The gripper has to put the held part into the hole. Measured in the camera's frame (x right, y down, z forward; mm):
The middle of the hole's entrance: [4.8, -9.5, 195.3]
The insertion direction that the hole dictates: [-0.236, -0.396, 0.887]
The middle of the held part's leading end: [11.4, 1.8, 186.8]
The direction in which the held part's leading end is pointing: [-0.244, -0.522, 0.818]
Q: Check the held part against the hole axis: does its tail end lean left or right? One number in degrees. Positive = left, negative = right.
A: -0.6
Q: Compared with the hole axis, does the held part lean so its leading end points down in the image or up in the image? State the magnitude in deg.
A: up, 8.2°
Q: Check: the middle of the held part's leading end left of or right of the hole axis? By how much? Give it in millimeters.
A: right, 3.6 mm
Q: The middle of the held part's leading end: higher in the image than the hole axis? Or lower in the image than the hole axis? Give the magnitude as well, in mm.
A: lower, 6.8 mm
